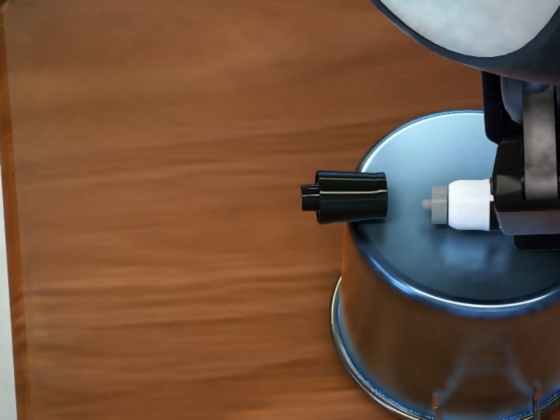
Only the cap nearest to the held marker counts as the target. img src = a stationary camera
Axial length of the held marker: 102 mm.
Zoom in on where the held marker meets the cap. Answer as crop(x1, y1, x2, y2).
crop(360, 150, 510, 300)
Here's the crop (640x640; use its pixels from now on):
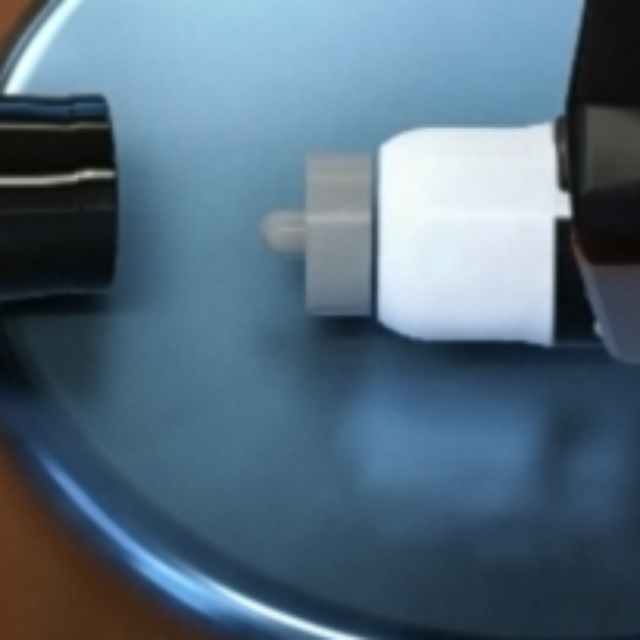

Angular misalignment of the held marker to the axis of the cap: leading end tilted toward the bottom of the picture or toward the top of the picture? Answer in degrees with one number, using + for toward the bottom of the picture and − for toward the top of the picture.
-2.2

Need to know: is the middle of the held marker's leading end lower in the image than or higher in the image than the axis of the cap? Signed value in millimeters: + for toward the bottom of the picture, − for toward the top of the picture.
3.6

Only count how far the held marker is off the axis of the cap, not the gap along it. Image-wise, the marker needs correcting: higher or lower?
Higher

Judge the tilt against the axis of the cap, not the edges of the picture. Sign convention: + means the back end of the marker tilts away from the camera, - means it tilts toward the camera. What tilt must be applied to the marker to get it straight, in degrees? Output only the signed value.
+8.6

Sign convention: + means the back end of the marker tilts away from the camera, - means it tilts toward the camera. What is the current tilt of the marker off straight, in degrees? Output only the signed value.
-8.6
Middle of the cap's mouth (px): [106, 192]
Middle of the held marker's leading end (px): [259, 233]
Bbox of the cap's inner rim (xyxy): [96, 103, 117, 282]
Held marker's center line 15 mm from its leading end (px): [451, 234]
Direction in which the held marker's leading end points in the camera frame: [-1.00, 0.00, 0.08]
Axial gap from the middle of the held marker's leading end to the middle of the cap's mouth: 11.7 mm
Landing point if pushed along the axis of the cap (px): [110, 238]
